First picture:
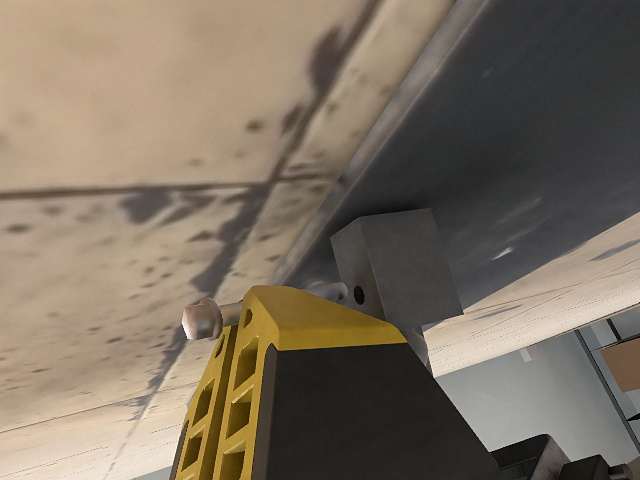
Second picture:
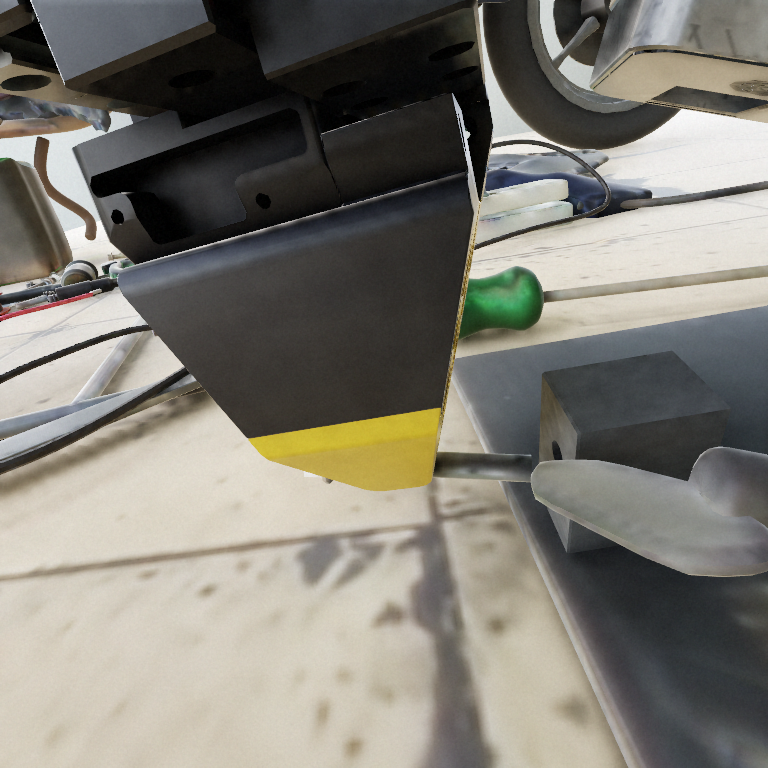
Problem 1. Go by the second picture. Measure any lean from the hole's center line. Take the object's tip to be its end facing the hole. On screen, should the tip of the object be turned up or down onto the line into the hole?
up

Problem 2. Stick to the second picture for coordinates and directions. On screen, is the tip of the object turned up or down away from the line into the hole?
down

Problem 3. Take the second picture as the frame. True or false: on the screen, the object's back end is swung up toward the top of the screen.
True

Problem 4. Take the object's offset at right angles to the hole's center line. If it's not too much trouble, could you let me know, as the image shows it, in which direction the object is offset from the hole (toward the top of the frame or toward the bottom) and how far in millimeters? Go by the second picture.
Toward the bottom of the frame, 2.0 mm

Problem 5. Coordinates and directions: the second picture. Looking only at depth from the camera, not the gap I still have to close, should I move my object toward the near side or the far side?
Toward the near side.

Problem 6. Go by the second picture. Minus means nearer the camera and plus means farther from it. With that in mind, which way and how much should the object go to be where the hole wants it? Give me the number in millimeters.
-1.7 mm

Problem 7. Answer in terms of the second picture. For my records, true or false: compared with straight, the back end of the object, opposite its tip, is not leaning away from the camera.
False
